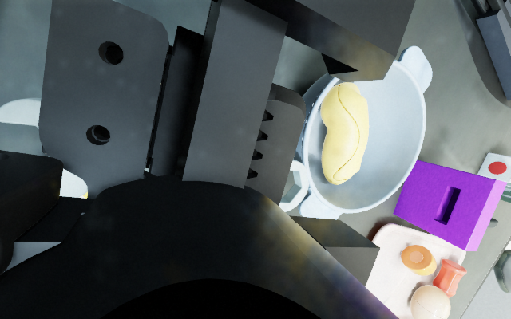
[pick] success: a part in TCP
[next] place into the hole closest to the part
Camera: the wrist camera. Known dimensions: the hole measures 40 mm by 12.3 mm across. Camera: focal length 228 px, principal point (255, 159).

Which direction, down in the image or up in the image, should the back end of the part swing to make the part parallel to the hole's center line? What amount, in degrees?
up, 1 deg
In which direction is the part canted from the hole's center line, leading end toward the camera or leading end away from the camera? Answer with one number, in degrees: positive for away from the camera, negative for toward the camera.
7
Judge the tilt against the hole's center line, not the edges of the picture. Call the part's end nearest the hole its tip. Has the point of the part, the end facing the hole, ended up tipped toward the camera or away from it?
Away from it
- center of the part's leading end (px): (304, 187)
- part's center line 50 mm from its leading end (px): (245, 180)
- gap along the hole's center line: 180.8 mm
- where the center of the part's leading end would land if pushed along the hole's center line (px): (445, 205)
